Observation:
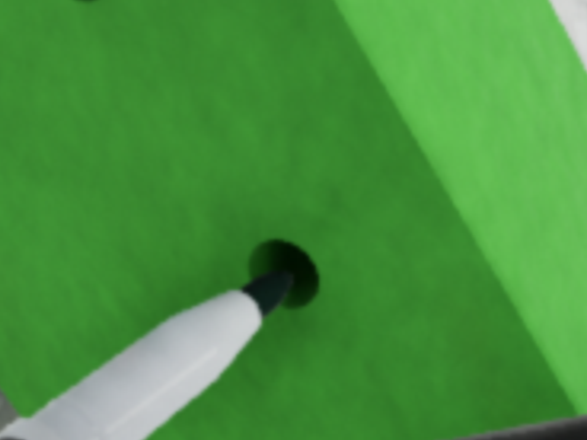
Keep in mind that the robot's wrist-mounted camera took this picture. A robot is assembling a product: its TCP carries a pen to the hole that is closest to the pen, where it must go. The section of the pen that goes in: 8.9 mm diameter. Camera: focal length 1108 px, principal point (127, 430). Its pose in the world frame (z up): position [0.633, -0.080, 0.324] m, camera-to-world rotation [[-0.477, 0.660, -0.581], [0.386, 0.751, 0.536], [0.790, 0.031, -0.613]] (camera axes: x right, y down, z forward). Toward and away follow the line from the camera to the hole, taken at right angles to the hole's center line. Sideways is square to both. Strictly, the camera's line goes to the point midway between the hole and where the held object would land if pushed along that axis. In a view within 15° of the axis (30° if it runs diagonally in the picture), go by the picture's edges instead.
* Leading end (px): (288, 275)
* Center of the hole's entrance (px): (283, 274)
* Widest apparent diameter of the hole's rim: 77 px
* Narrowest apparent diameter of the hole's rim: 61 px
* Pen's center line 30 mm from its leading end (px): (117, 406)
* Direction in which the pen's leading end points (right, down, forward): [0.68, -0.54, 0.50]
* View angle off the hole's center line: 39°
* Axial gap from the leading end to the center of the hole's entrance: 4.3 mm
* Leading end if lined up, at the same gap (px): (268, 291)
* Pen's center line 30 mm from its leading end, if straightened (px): (165, 415)
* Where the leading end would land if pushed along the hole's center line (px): (303, 258)
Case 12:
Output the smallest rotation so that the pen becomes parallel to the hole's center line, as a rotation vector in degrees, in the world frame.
[-1, -12, 1]
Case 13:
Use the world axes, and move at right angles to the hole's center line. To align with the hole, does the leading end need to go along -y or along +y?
+y
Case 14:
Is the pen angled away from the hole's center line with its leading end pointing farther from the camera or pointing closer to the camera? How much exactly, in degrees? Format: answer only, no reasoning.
Closer, 9°
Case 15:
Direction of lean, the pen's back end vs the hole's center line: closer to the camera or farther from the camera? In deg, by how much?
Farther, 9°
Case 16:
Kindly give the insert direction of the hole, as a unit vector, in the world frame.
[-0.99, 0.11, 0.00]
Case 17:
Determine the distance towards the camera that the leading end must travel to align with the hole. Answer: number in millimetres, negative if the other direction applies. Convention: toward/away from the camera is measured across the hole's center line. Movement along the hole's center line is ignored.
-4.0
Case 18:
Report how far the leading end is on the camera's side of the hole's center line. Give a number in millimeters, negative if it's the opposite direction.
4.0
